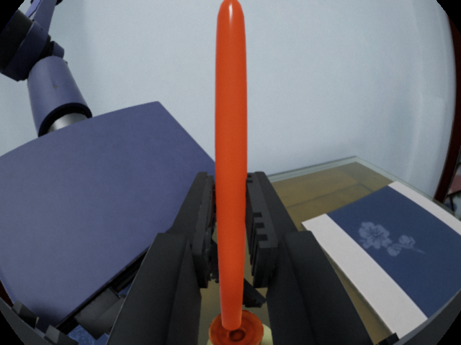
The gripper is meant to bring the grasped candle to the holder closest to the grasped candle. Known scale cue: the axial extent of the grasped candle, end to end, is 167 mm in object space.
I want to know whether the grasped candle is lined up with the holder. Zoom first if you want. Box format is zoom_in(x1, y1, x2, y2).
zoom_in(170, 235, 280, 345)
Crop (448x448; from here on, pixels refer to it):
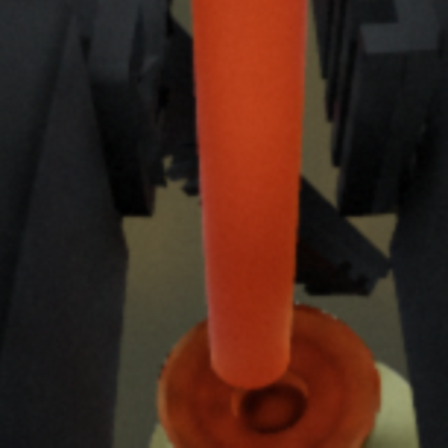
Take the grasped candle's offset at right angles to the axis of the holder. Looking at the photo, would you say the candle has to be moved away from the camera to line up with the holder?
No
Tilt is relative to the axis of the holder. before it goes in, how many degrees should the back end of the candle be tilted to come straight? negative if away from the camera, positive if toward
+9°
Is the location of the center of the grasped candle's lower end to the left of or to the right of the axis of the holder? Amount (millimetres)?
left, 0.8 mm
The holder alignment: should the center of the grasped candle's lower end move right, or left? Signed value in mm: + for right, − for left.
+0.8
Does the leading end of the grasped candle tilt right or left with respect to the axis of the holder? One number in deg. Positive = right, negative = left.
-9
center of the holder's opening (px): (267, 392)
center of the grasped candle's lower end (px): (250, 360)
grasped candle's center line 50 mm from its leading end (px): (249, 142)
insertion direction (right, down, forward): [0.11, 0.90, 0.42]
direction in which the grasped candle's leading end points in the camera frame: [0.00, 0.97, 0.23]
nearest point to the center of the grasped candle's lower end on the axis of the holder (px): (263, 381)
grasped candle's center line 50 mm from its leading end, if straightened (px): (198, 213)
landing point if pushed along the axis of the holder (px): (254, 372)
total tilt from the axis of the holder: 13 degrees
